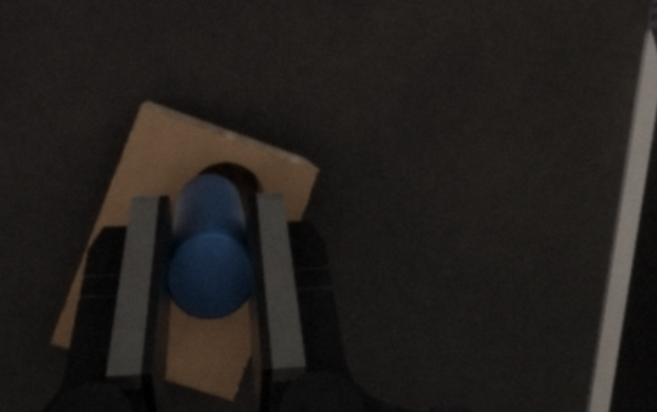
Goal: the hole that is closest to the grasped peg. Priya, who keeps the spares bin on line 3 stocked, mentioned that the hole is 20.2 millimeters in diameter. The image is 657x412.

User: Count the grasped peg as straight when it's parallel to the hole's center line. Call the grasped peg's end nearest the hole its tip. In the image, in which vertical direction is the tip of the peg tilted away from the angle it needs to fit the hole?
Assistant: Up
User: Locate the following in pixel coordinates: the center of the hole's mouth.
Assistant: (225, 201)
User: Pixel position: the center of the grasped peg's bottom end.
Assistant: (208, 204)
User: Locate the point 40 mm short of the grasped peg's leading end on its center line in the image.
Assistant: (210, 259)
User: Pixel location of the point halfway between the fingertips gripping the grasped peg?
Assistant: (209, 252)
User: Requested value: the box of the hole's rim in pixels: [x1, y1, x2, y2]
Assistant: [185, 162, 264, 240]
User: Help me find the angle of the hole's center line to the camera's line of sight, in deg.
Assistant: 11 deg
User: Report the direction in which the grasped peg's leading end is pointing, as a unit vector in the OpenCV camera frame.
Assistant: [-0.12, -0.09, 0.99]
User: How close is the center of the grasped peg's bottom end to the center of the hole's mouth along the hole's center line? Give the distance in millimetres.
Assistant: Can't tell exactly when looking along the axis: about 0 to 5 mm. A side view would help.
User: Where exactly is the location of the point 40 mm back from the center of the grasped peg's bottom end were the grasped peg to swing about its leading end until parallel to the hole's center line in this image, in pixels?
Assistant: (211, 244)
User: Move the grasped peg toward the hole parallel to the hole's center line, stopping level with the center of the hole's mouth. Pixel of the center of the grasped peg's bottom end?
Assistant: (208, 202)
